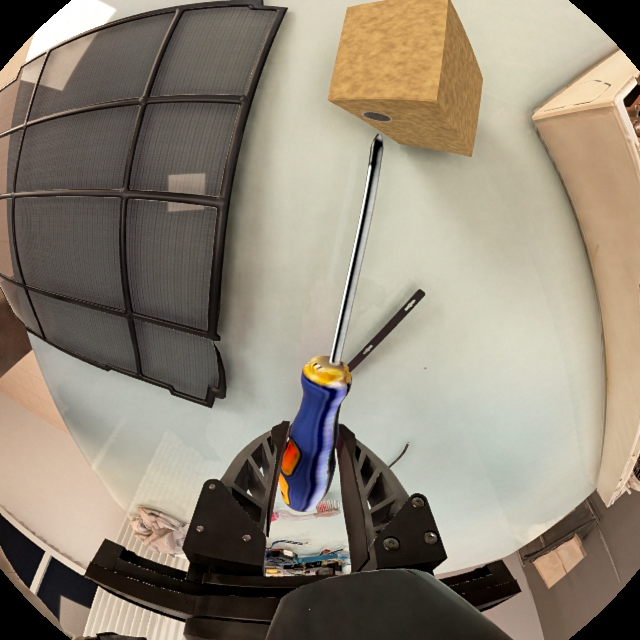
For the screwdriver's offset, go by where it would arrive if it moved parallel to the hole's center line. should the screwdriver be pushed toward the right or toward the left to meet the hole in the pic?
toward the left

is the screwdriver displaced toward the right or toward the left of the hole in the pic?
toward the right

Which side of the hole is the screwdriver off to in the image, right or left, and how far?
Right, 2 mm

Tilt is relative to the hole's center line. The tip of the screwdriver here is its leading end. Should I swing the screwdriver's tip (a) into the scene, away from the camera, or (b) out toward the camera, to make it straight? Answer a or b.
b
